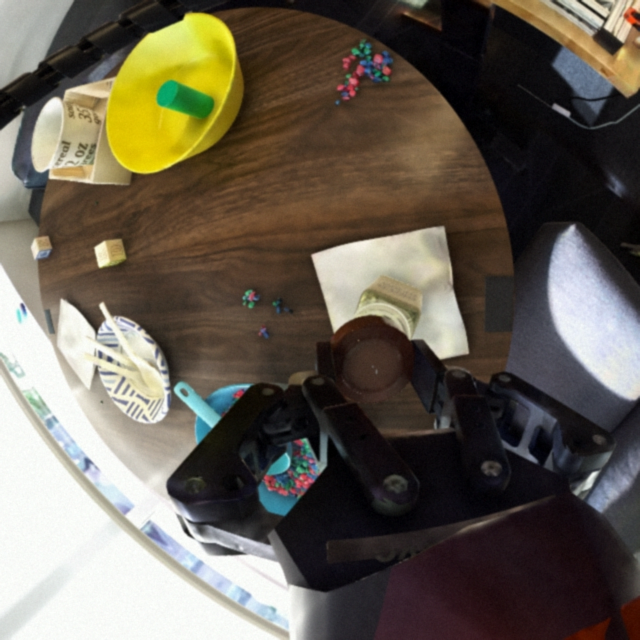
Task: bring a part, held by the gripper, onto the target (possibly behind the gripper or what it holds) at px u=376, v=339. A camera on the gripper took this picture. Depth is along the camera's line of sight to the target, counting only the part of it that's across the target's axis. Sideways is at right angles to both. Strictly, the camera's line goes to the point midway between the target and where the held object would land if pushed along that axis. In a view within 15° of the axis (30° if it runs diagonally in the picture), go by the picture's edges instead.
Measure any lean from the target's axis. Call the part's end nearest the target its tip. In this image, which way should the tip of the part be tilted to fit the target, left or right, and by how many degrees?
Right, 19 degrees
